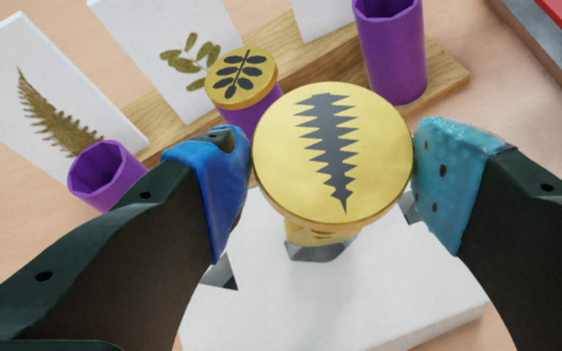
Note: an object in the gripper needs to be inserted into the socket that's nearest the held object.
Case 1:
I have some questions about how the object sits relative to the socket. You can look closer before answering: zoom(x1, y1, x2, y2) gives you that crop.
zoom(220, 110, 410, 300)
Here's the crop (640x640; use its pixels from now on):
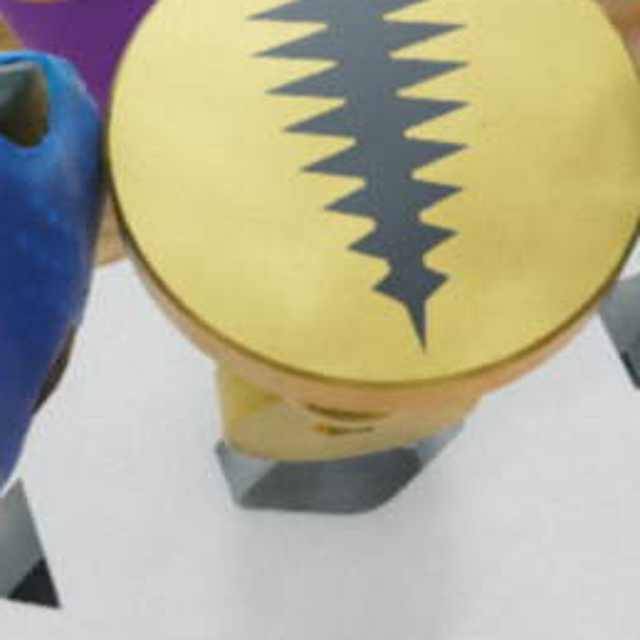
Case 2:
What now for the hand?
It's lined up and straight, so guide it straight in.
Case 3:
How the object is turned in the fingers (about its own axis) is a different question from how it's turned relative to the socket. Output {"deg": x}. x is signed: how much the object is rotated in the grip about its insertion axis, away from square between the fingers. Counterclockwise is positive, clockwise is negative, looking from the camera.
{"deg": 7.7}
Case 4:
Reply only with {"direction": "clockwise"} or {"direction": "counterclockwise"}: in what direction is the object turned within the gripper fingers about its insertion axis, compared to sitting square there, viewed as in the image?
{"direction": "counterclockwise"}
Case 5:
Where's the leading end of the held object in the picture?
(342, 425)
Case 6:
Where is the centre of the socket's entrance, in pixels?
(340, 435)
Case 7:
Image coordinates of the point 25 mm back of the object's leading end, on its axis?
(350, 351)
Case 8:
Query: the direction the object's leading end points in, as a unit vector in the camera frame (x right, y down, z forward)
[0.05, 0.42, 0.91]
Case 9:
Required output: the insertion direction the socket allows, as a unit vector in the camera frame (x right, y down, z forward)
[0.03, 0.42, 0.91]
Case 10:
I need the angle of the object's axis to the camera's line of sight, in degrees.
17.4°
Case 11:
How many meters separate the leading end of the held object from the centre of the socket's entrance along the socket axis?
0.0041 m
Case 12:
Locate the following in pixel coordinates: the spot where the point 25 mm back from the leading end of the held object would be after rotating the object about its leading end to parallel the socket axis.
(355, 351)
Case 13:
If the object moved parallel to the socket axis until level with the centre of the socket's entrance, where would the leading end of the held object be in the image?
(340, 435)
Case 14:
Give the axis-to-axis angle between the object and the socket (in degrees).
1.0°
